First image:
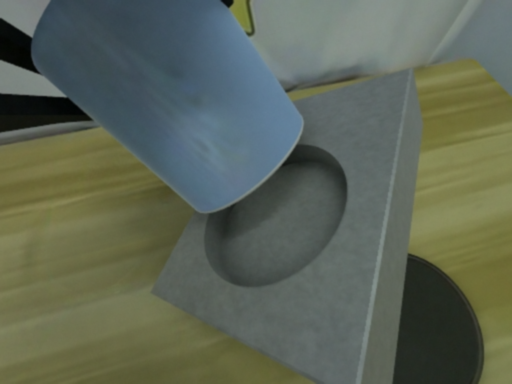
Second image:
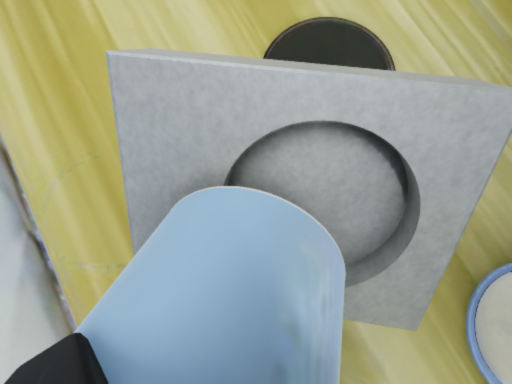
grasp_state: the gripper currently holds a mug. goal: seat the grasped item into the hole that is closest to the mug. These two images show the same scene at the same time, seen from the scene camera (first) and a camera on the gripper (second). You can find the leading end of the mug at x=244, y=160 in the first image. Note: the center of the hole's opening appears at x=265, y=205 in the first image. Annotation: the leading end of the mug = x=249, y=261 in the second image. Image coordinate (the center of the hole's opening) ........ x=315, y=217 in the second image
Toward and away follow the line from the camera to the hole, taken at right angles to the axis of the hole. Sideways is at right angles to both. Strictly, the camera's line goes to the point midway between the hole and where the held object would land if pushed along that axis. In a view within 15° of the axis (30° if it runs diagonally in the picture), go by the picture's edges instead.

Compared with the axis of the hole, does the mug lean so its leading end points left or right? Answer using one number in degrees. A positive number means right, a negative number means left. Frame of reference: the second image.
8
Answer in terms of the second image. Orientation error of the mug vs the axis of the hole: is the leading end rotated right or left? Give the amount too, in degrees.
8° right
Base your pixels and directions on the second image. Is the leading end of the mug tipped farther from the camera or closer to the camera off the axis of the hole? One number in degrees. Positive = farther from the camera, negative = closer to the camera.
-9
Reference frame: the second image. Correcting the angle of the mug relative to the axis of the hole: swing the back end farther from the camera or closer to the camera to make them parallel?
Closer
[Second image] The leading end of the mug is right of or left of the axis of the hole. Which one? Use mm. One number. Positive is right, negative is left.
-26.1
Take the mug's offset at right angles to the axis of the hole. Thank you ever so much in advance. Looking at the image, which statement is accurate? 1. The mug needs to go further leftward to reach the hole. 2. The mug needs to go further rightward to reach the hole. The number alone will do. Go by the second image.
2
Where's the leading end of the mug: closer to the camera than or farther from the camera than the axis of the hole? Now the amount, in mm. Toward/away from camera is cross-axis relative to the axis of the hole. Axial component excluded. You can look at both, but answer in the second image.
20.7 mm farther
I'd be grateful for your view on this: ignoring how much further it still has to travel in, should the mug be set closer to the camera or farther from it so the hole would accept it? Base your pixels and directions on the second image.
closer
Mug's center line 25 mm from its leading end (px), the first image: x=216, y=127
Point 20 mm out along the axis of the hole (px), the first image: x=243, y=182
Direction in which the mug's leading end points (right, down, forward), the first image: [0.61, 0.65, 0.45]
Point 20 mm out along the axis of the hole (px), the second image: x=317, y=246
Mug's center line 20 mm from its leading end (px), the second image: x=234, y=300
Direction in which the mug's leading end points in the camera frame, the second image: [0.27, -0.56, 0.78]
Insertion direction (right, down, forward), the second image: [0.13, -0.45, 0.88]
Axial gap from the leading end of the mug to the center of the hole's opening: 8.3 mm
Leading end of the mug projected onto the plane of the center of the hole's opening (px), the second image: x=252, y=249
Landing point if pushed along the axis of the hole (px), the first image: x=252, y=168
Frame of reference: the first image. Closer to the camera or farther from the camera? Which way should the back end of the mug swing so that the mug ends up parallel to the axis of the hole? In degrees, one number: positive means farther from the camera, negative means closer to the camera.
-12
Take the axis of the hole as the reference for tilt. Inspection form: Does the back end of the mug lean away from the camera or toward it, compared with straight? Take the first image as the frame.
The back end leans 12° away from the camera.
